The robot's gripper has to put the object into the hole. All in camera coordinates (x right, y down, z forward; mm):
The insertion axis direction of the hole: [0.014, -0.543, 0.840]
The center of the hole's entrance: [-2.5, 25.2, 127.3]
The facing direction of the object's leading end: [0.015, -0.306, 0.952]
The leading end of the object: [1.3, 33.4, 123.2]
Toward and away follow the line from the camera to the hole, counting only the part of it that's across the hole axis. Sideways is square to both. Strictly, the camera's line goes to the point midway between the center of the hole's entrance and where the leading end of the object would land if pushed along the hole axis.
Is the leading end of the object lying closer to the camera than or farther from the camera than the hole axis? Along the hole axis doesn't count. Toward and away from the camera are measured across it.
farther

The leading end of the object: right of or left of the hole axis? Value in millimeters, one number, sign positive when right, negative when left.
4

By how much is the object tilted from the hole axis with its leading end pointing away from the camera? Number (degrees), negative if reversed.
15.0

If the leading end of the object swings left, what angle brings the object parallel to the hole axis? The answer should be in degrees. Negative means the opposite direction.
0.4
